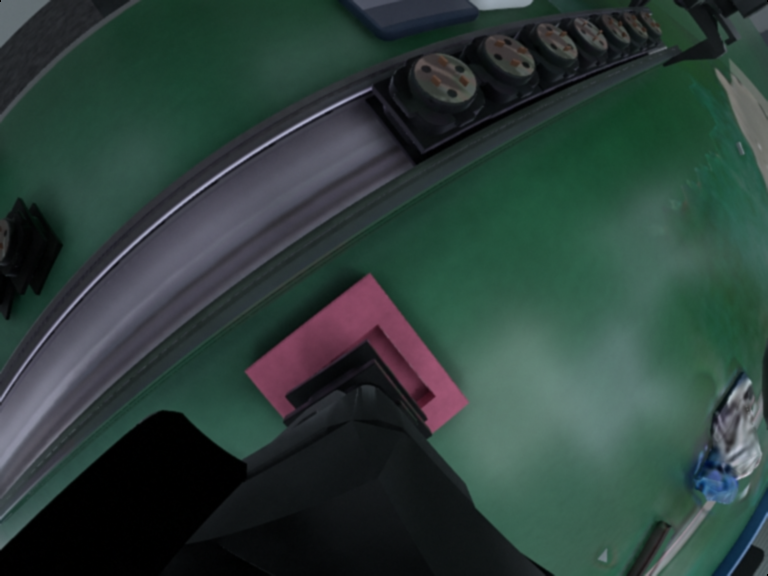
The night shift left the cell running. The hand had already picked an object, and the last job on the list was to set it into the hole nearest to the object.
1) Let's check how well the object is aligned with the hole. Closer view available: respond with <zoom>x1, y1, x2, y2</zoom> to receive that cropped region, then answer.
<zoom>200, 280, 490, 570</zoom>
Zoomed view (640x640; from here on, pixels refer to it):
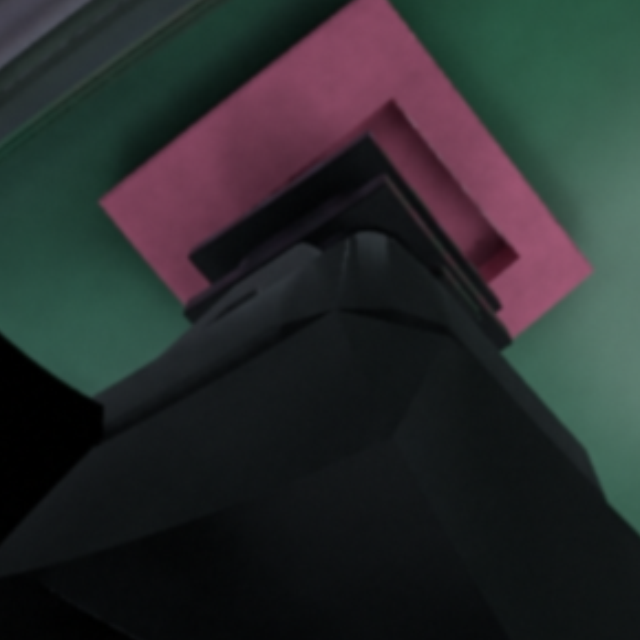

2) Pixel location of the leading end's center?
[347, 278]

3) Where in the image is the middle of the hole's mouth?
[380, 242]

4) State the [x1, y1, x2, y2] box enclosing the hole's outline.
[232, 96, 521, 375]

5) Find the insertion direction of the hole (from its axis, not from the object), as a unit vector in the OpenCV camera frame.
[-0.15, 0.04, 0.99]

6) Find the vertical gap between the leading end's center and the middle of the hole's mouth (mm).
17.4 mm

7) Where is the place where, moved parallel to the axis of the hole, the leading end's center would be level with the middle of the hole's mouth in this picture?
[341, 252]

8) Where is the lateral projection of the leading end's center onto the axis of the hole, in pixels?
[391, 267]

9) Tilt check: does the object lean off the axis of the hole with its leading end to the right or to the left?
right

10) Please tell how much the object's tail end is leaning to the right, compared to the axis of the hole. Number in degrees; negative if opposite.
-6

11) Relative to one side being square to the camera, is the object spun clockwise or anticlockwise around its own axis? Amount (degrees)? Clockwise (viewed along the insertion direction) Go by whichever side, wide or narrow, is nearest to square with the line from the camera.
anticlockwise, 34°

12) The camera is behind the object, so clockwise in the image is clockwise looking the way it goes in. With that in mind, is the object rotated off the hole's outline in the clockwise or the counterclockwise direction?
It's rotated off in the clockwise direction.

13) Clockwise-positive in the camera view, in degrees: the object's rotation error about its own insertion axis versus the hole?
2°

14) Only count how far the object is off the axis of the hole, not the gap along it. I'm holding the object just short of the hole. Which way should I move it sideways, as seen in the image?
Right.

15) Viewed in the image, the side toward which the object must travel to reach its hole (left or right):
Right

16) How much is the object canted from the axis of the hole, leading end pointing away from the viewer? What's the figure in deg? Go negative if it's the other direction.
-9

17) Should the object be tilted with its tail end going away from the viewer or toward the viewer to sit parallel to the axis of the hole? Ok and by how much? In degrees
toward, 9°
